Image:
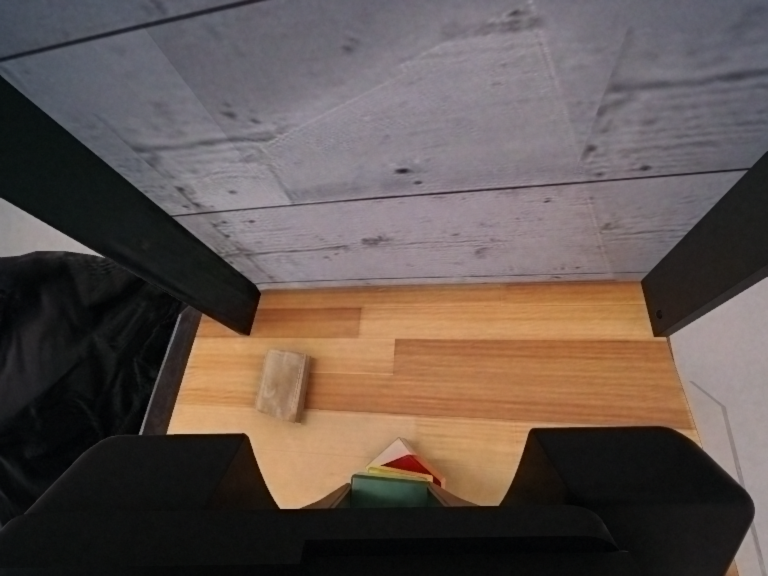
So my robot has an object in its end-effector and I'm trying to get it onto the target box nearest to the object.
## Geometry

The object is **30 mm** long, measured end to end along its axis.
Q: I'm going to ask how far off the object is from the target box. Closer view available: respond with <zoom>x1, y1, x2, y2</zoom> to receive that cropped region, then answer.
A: <zoom>300, 426, 450, 576</zoom>
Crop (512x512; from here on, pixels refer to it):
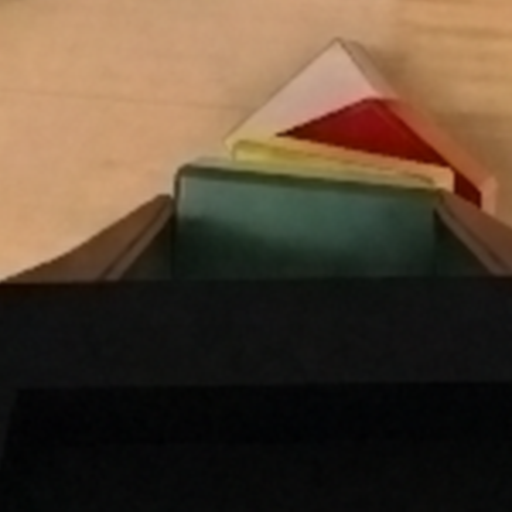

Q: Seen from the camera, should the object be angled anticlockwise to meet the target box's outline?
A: No

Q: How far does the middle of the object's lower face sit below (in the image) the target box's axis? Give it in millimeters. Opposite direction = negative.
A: +0.2

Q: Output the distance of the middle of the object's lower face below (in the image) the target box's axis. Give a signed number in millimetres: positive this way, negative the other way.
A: +0.2

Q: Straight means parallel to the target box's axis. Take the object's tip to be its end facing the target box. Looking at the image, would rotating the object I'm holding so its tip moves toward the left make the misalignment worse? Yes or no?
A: Yes

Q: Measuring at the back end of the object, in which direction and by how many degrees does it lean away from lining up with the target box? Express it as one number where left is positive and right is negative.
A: -12°
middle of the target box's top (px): (317, 282)
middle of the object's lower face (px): (298, 295)
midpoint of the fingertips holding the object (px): (292, 225)
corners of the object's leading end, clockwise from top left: (195, 154), (421, 177), (410, 449), (166, 423)
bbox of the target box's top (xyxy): [192, 139, 438, 442]
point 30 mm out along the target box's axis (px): (266, 317)
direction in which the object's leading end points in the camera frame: [0.00, 0.42, 0.91]
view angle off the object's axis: 7°

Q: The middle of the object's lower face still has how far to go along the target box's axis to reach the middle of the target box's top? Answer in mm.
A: Can't tell exactly from nearly end-on: roughly 0 to 20 mm. A side view would settle it.
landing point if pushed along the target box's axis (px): (315, 284)
